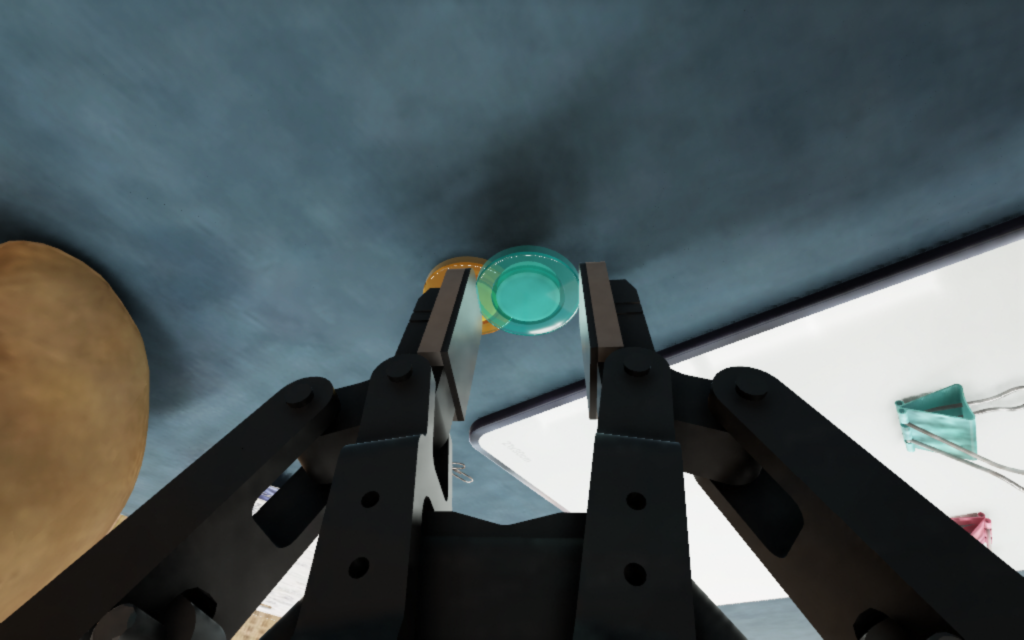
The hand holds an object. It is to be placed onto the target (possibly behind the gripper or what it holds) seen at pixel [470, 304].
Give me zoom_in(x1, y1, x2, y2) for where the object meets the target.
zoom_in(320, 60, 750, 490)
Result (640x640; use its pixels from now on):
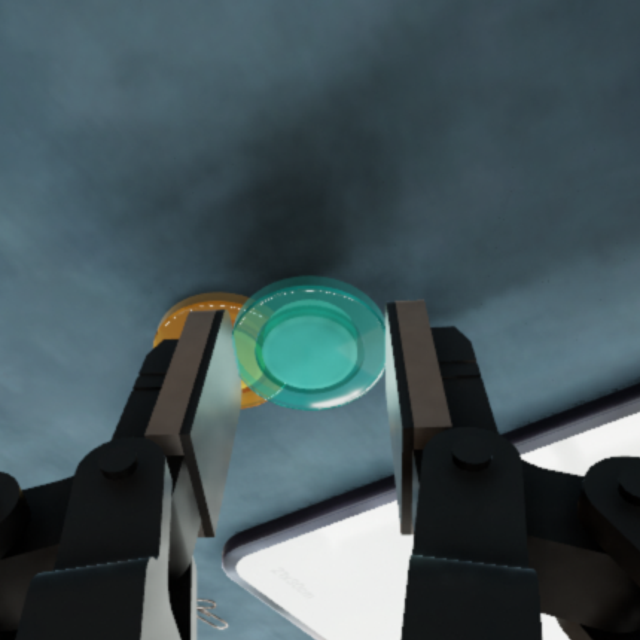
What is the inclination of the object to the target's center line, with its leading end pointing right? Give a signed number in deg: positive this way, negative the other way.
0
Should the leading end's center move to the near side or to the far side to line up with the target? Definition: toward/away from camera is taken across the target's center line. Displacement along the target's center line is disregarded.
far side
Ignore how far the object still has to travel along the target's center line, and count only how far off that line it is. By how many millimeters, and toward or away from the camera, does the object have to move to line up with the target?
13.5 mm away from the camera.
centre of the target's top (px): (223, 364)
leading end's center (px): (310, 336)
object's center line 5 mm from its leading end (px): (309, 353)
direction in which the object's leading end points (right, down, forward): [0.05, -0.68, 0.73]
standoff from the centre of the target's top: 4.0 mm
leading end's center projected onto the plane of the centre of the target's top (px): (310, 324)
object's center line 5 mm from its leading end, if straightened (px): (309, 353)
